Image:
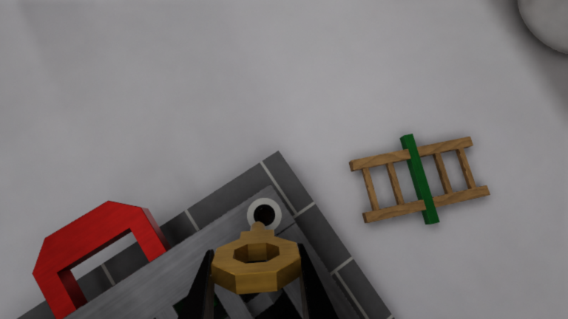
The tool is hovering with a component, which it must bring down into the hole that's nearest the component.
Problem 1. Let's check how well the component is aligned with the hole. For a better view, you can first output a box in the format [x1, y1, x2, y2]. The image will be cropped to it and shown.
[200, 170, 300, 270]
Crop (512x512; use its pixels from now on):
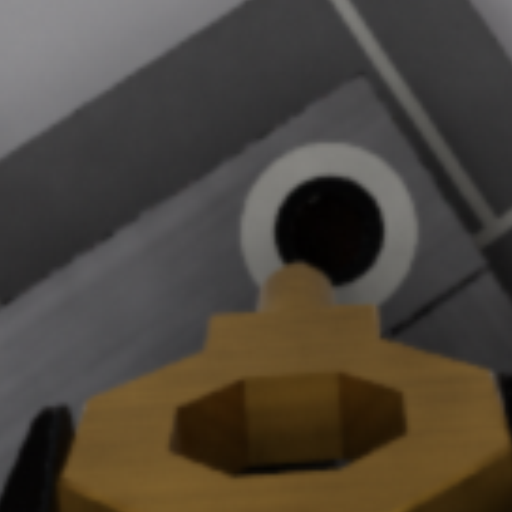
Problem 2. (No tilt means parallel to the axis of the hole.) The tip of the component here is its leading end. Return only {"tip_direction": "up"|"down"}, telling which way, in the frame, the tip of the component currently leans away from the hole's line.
{"tip_direction": "up"}
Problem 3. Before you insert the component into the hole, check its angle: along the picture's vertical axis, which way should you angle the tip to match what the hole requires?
Down
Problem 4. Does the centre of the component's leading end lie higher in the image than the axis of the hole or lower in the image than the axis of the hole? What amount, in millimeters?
4.5 mm lower
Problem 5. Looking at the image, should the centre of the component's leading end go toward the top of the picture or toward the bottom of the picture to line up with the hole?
up
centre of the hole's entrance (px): [329, 231]
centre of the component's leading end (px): [297, 284]
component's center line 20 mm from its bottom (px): [294, 384]
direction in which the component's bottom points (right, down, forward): [-0.07, -0.14, 0.99]
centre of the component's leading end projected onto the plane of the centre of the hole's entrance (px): [297, 285]
